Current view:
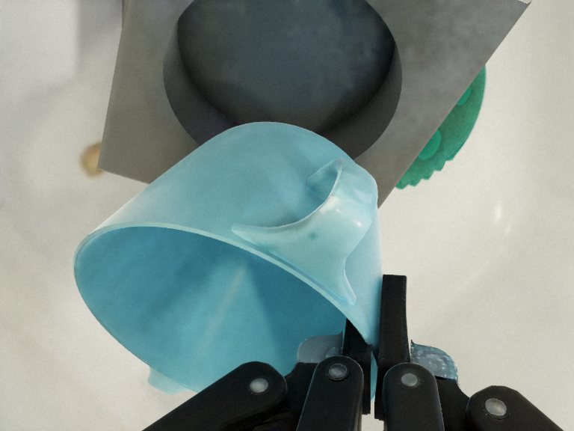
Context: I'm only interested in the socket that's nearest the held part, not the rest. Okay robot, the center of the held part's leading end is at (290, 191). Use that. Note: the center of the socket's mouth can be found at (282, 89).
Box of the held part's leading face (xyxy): [210, 119, 375, 250]

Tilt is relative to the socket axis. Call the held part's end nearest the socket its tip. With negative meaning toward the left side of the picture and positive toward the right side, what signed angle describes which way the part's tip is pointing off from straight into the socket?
+16.5°

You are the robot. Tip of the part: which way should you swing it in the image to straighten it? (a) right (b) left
b

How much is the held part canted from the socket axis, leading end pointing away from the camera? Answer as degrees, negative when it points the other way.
-2.1

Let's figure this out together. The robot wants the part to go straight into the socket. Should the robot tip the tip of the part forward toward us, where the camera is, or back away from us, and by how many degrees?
Back away from us, 2.1 degrees.

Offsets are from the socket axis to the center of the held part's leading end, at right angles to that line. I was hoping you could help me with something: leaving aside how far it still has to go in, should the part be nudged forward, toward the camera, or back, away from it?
forward
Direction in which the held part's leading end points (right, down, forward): [0.33, -0.70, 0.64]
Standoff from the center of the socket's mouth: 14.1 mm
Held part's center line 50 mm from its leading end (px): (238, 298)
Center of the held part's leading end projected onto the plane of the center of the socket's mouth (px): (292, 166)

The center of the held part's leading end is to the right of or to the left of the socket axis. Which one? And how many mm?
Right, 5.7 mm

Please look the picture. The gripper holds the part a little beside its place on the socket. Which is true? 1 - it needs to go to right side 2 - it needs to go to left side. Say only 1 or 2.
2
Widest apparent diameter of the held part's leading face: 174 px
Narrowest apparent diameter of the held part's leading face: 118 px
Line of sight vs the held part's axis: 48.1°
